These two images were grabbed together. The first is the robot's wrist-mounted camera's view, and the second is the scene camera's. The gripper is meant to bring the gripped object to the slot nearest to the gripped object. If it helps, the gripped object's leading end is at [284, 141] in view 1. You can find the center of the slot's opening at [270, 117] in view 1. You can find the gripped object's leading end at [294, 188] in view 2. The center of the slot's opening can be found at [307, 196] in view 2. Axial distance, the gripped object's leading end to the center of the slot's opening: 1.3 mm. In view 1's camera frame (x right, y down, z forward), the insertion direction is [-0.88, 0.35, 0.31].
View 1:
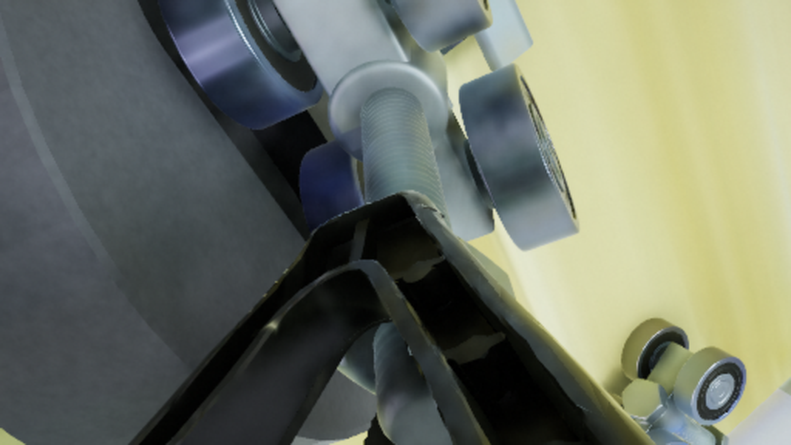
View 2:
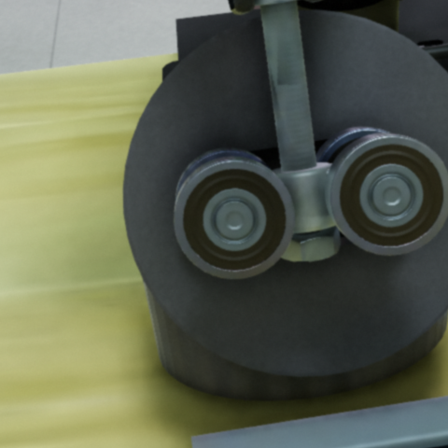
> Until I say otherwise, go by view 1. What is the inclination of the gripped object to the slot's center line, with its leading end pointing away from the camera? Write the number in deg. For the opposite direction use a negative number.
-1
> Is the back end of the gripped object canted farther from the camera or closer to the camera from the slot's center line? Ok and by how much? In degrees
1° farther
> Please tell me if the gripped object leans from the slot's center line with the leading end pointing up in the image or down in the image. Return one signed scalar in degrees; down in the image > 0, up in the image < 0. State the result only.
-1
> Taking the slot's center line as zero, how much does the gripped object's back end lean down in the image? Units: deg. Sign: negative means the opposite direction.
1
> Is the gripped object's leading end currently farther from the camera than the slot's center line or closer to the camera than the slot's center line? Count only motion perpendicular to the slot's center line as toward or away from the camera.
closer
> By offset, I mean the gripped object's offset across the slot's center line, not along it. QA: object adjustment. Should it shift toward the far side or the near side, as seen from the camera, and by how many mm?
Far side, 2 mm
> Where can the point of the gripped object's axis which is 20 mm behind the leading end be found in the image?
[374, 102]
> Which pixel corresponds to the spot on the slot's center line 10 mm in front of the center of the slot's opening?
[313, 97]
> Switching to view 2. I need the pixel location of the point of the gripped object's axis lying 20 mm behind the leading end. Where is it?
[301, 196]
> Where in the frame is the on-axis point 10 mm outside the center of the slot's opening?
[312, 200]
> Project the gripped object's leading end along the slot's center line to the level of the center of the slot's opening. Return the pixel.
[293, 188]
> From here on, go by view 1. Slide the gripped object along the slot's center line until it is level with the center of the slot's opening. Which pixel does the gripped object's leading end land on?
[278, 144]
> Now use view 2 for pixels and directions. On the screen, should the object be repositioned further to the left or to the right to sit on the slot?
It should be repositioned further to the right.
